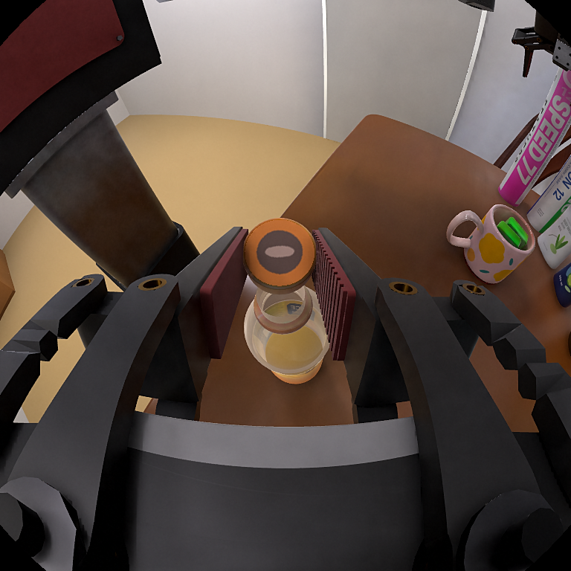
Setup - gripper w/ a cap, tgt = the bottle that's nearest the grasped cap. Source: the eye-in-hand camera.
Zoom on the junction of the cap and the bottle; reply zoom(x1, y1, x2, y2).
zoom(200, 210, 360, 370)
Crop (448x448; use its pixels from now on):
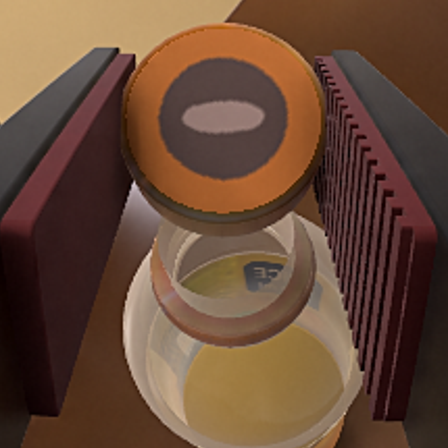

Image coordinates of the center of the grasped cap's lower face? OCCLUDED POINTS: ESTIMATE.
(223, 141)

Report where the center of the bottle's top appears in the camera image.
(230, 256)

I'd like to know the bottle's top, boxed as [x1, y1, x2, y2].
[150, 185, 311, 334]

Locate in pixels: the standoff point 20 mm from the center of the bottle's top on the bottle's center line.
(220, 213)

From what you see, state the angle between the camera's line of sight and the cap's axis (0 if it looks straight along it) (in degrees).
16°

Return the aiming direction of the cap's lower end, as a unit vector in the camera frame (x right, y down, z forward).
[-0.02, 0.17, 0.98]

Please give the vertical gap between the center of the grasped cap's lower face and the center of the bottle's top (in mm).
32.6 mm

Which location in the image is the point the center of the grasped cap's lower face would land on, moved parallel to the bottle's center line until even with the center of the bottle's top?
(238, 223)

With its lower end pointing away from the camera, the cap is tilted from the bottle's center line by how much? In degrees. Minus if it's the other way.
17

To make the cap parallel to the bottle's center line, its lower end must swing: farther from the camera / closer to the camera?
Closer

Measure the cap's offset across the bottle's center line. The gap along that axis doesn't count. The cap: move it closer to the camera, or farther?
Closer

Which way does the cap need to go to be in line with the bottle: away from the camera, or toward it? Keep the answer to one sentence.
It needs to go toward the camera.

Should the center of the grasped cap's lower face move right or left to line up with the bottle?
Left

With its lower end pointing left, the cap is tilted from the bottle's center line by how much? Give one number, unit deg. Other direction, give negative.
2
